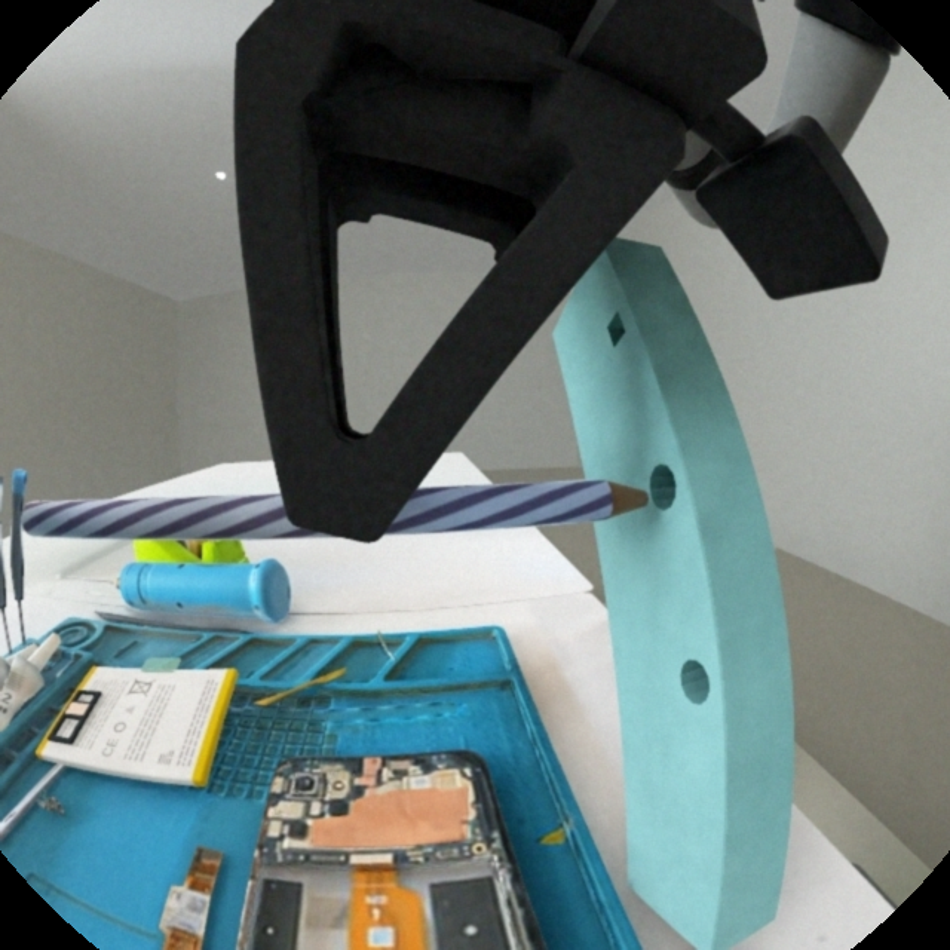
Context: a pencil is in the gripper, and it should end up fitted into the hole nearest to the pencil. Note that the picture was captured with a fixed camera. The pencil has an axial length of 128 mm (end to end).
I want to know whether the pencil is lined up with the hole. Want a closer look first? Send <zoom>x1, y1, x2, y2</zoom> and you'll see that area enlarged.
<zoom>510, 400, 700, 590</zoom>
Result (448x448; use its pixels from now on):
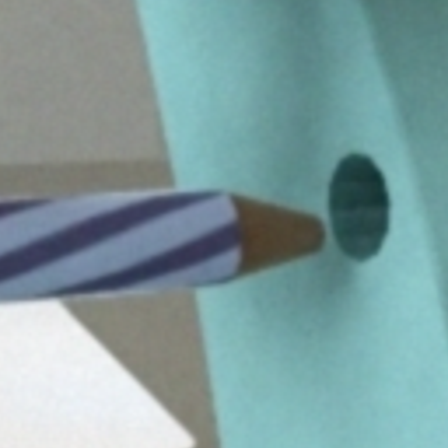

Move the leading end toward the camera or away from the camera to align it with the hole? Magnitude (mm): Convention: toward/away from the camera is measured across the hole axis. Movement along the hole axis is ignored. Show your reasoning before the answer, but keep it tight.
Leading end at (316, 233), hole at (357, 207)
Gap along the axis ≈ 4.0 mm
Pushed straight in, it lands at (356, 229)
Its miss has a component of 3.3 px away from the camera
Scale that way ≈ 6.86 px/mm
Offset = 3.3 / 6.86 = 0.5 mm
=> 0.5 mm toward

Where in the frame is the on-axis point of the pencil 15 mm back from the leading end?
(148, 245)

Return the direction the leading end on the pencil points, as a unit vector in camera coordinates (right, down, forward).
[0.98, -0.04, 0.18]

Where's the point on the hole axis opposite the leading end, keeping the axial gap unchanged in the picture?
(318, 210)

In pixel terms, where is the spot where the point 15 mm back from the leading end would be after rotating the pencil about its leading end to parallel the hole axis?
(148, 247)
